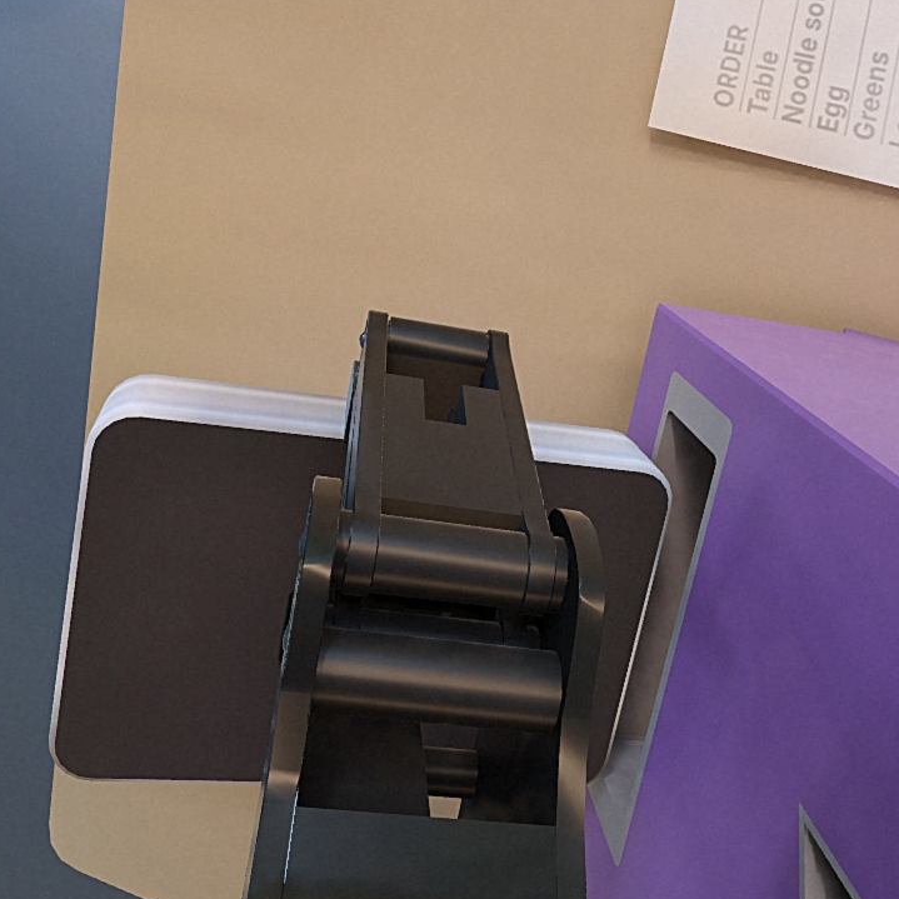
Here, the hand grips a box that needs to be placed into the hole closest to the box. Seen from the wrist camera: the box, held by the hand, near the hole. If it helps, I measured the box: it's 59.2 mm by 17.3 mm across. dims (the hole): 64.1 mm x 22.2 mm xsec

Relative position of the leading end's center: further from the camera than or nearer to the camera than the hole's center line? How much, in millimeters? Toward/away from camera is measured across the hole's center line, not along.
further, 7.9 mm

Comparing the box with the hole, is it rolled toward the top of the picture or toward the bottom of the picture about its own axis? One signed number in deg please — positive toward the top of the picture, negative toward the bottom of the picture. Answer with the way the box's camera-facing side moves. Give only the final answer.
0.5

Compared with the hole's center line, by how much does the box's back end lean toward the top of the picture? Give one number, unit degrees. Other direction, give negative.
-1.2

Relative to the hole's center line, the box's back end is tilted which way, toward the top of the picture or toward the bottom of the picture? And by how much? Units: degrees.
down, 1.2°

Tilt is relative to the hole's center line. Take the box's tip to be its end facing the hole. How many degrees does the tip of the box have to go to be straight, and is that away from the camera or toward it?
2.5°, toward the camera

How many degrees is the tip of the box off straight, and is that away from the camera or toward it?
2.5°, away from the camera

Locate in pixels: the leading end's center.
(623, 610)

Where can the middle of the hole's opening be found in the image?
(646, 612)

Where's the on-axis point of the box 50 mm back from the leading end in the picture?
(334, 589)

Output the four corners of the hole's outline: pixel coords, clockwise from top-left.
(668, 408), (717, 458), (622, 827), (588, 737)

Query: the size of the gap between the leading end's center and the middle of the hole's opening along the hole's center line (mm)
0.9 mm

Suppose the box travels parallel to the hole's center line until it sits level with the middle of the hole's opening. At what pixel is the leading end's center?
(629, 610)

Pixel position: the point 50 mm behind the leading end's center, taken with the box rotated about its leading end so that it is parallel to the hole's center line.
(333, 583)
